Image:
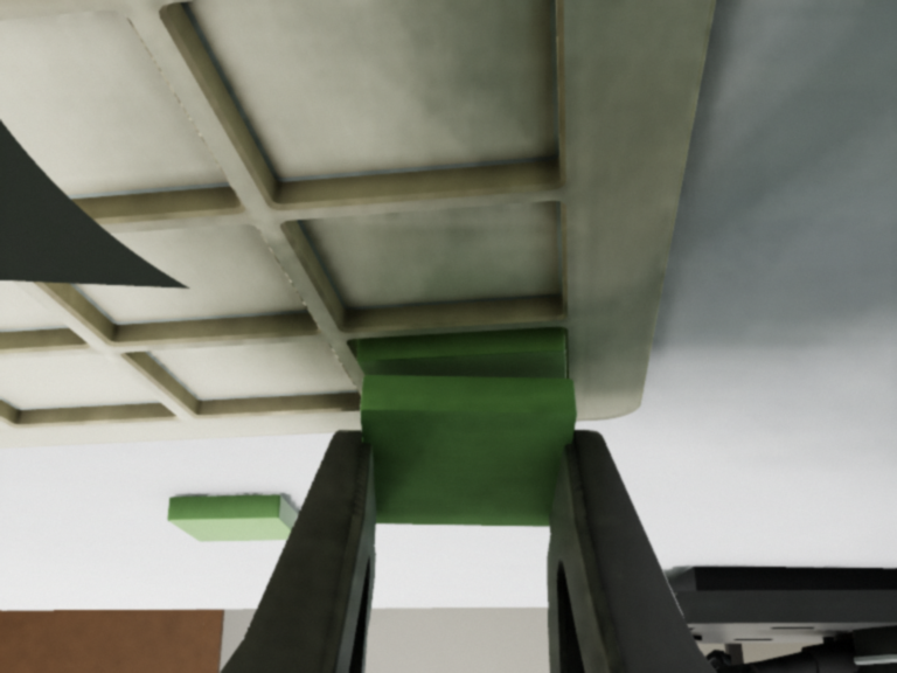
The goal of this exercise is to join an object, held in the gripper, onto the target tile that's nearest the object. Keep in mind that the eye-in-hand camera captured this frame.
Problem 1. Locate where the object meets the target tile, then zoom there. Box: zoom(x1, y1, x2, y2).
zoom(290, 190, 700, 600)
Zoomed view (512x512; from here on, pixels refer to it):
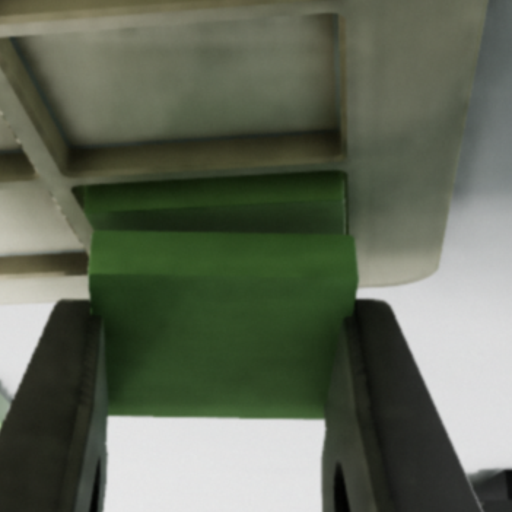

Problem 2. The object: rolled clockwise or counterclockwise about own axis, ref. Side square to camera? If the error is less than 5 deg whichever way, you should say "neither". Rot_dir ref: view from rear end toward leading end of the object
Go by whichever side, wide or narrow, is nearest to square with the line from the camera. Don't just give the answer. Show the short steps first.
Across its leading end, its midline runs from [97, 307] to [341, 311]
Square to the camera, that would run from [97, 309] to [341, 309]
So it's rolled about 2° clockwise
Answer: neither

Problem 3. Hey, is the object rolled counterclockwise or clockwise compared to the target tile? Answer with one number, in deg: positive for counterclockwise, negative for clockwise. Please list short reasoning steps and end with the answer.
Across its leading end, its midline runs from [97, 307] to [341, 311]
Matched to the target tile, that would run from [99, 317] to [342, 301]
So it's rolled about 8° clockwise
Answer: -8

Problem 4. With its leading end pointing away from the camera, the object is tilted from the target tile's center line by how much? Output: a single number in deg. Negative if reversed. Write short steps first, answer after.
If it were straight, the object would be seen about 73° from end-on
It's seen about 54° from end-on
Its rear end leans 73 - 54 = 19° towards the camera, so its leading end points away from the camera
Answer: 19

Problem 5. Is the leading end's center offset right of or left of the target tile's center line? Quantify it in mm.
left, 0.8 mm

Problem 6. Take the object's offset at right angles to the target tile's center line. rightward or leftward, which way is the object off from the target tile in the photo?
leftward

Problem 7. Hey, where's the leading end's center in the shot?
[219, 309]

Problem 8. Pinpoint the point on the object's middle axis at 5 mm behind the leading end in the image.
[219, 350]

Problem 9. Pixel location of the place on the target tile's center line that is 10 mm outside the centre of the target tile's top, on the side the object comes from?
[227, 343]

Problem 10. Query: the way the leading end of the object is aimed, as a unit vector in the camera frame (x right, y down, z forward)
[0.01, -0.74, 0.67]

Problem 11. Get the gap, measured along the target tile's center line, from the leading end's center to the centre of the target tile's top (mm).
6.4 mm

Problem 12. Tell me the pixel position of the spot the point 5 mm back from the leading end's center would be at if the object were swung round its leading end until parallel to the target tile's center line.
[220, 357]

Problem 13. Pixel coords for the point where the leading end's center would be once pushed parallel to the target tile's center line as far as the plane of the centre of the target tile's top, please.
[218, 250]

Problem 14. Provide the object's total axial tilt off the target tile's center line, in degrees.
19 deg
